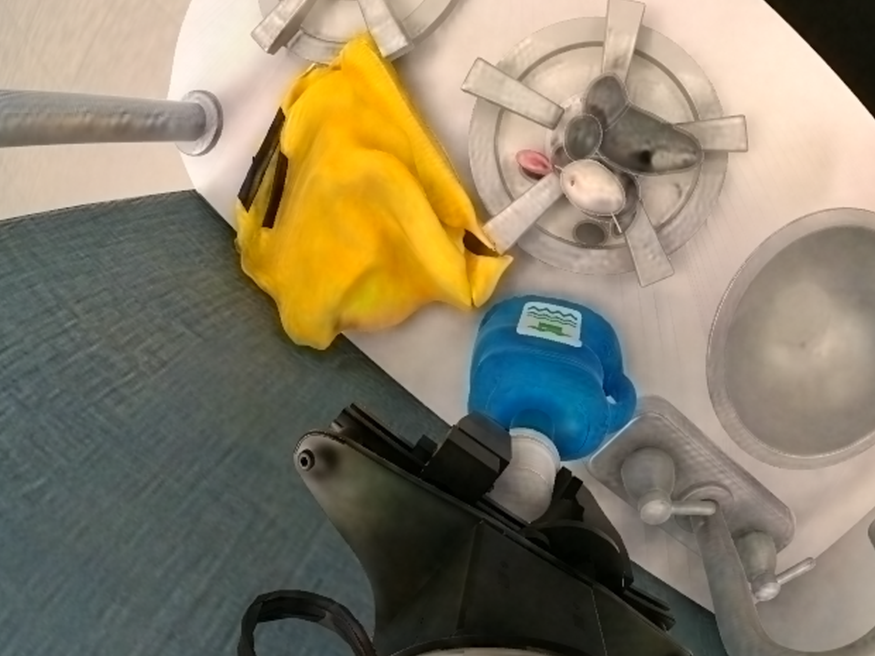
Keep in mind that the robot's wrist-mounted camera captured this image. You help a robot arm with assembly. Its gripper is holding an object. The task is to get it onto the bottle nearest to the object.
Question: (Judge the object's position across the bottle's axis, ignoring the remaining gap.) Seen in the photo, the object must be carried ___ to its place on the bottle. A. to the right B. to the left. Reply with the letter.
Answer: A
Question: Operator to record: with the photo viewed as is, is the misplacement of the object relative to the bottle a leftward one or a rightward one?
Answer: Leftward
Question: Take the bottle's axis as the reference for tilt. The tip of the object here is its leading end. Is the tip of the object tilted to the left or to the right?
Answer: The tip is tilted to the left.
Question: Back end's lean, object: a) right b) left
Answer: a
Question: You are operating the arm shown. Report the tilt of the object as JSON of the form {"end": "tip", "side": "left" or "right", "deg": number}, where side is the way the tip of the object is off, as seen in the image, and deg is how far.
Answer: {"end": "tip", "side": "left", "deg": 2}
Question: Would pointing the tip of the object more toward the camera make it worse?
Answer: No
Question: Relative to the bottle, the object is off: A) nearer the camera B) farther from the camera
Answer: B
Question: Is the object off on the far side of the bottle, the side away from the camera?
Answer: Yes
